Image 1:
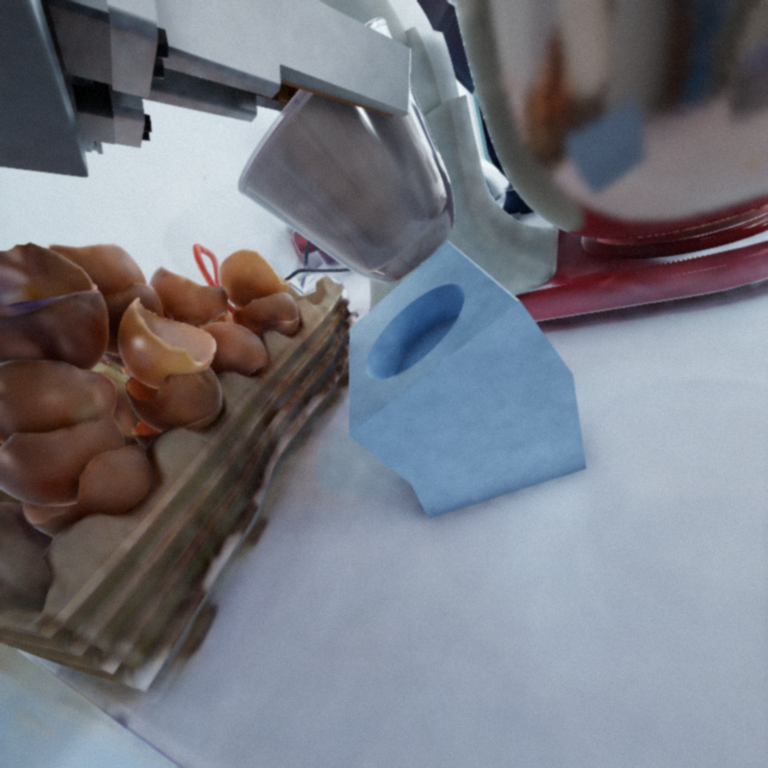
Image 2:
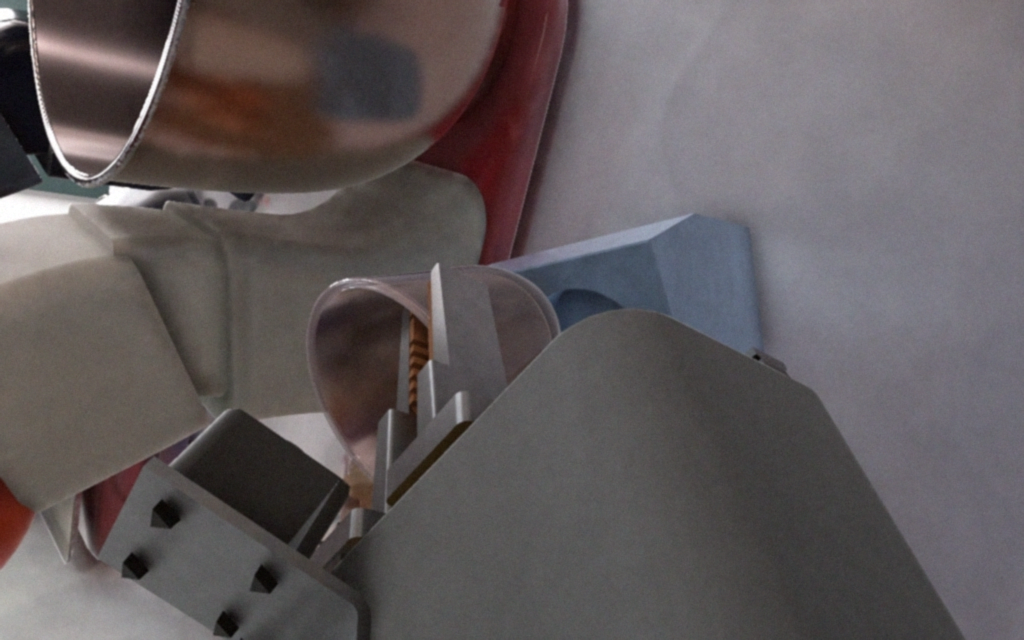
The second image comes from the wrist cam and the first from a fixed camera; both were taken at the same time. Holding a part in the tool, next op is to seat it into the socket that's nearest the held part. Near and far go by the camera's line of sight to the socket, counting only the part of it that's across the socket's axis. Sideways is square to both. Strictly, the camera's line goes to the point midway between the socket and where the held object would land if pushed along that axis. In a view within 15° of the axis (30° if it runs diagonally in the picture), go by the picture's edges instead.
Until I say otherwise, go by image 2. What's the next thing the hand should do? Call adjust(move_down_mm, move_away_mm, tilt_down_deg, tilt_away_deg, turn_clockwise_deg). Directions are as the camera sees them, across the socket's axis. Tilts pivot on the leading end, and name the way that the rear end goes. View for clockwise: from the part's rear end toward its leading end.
adjust(25.1, -0.5, 0, 0, 0)
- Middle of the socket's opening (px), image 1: (411, 330)
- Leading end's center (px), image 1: (417, 250)
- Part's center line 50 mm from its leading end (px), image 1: (331, 144)
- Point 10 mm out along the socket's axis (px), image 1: (396, 314)
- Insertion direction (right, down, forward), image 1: [0.67, 0.61, 0.43]
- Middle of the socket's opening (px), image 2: (587, 358)
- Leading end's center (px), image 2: (515, 324)
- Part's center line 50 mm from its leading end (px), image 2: (416, 382)
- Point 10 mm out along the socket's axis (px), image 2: (574, 368)
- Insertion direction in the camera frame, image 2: [0.59, -0.35, 0.73]
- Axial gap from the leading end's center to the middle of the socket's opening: 22 mm
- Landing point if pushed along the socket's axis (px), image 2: (549, 304)
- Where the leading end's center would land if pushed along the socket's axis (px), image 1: (448, 288)

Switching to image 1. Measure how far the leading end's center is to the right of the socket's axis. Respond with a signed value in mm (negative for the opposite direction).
24
